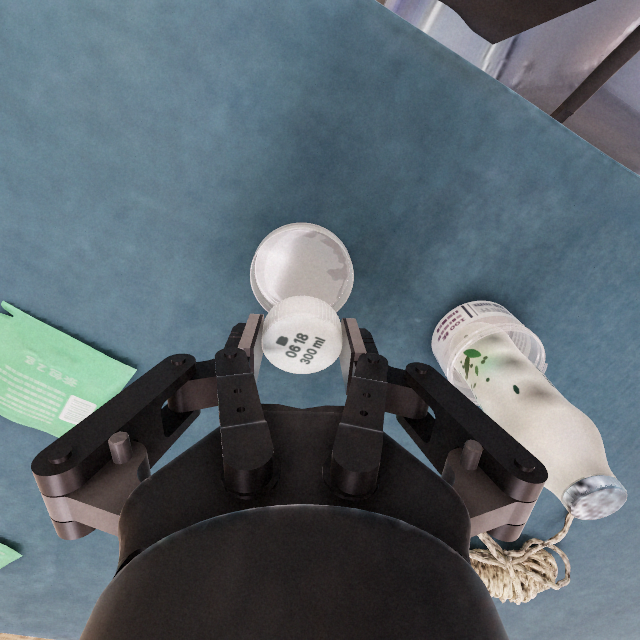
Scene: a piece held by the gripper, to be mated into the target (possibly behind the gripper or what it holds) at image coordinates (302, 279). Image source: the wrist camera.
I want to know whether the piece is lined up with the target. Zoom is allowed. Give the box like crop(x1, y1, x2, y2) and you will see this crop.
crop(210, 170, 440, 400)
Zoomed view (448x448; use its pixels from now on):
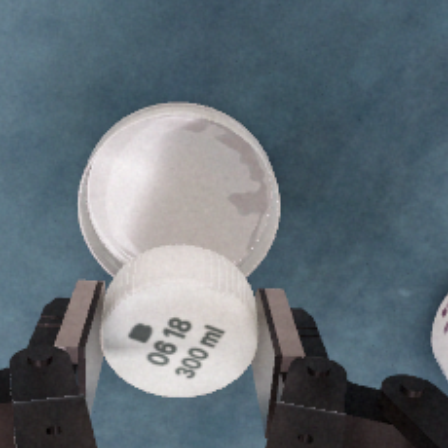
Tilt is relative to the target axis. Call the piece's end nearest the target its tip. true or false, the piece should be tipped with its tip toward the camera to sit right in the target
false
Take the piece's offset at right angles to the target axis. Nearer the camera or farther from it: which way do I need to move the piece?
Nearer the camera.
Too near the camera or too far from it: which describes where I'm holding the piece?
Too far from it.
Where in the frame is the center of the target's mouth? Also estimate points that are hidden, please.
[179, 212]
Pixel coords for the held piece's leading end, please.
[180, 302]
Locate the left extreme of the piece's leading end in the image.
[108, 301]
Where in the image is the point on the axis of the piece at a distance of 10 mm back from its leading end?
[179, 326]
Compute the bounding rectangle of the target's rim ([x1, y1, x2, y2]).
[80, 115, 276, 297]
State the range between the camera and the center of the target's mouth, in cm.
20.5 cm
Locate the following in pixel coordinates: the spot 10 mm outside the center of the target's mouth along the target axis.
[179, 226]
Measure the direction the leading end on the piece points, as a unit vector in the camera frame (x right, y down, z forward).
[-0.02, -0.62, 0.79]
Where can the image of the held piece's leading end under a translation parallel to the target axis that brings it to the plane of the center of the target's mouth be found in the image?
[180, 259]
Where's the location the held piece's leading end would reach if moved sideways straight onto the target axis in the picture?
[178, 251]
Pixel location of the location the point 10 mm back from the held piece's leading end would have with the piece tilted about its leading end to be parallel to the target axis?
[180, 321]
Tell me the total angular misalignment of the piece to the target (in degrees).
9
